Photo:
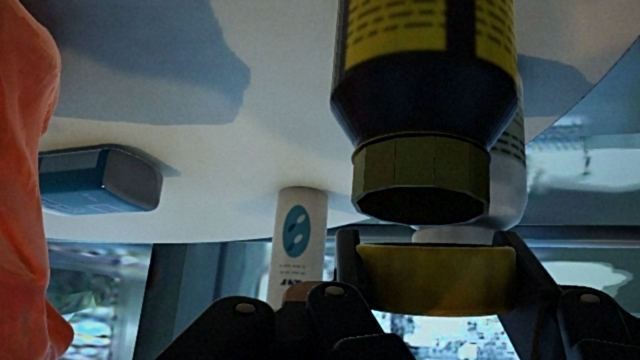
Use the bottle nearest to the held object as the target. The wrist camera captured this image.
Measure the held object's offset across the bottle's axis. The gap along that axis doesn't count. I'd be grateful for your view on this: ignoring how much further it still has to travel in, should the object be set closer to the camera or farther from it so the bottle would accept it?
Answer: closer
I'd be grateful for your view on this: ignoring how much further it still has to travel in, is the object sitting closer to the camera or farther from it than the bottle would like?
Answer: farther
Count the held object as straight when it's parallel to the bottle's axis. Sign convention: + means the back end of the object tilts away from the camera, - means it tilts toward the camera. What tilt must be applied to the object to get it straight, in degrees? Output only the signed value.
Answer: -16
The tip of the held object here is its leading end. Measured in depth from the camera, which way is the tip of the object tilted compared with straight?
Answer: Toward the camera
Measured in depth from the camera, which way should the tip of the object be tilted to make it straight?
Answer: Away from the camera
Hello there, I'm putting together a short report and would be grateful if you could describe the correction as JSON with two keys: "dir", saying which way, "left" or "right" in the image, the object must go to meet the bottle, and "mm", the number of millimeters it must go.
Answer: {"dir": "left", "mm": 3.5}
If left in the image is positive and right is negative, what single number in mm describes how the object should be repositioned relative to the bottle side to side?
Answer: +3.5 mm
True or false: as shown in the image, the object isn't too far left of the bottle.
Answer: True
